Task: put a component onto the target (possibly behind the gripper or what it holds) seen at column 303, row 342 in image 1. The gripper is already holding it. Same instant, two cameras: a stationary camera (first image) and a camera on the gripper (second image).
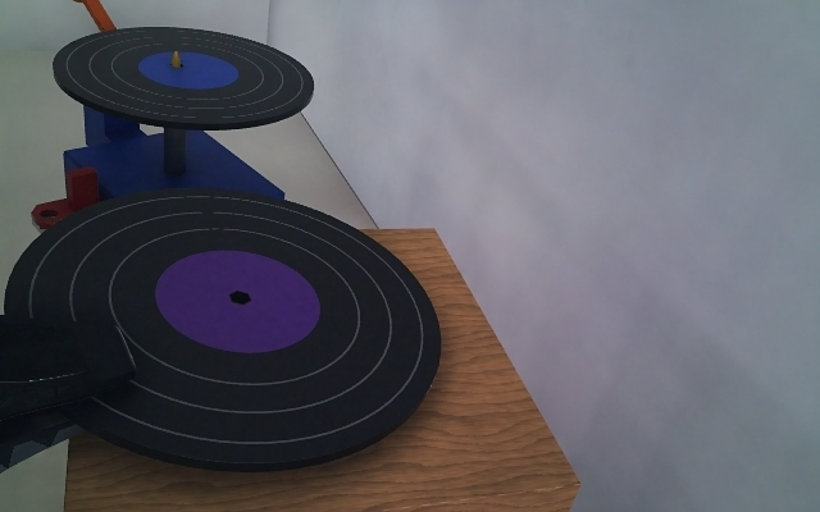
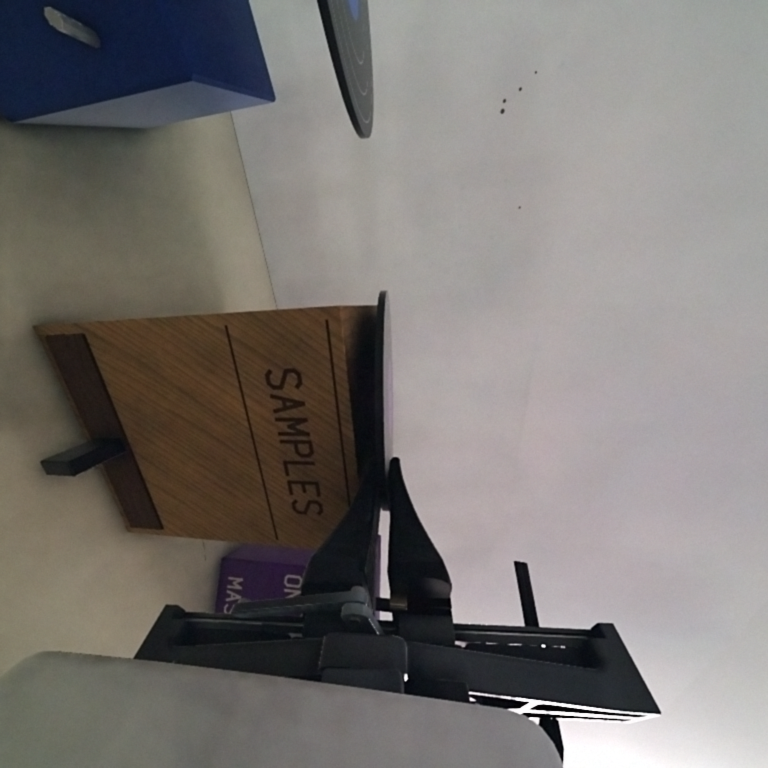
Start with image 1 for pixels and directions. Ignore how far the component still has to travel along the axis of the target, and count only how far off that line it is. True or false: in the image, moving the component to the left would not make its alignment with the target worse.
False
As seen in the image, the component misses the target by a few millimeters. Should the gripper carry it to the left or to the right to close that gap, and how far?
To the right, 24.4 mm
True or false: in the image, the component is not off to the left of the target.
False
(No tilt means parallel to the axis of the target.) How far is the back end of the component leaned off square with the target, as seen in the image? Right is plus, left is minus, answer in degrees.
5°
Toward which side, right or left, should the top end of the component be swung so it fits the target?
left
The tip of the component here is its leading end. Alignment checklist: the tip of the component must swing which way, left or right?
right
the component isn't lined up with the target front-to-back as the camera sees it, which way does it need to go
forward, toward the camera
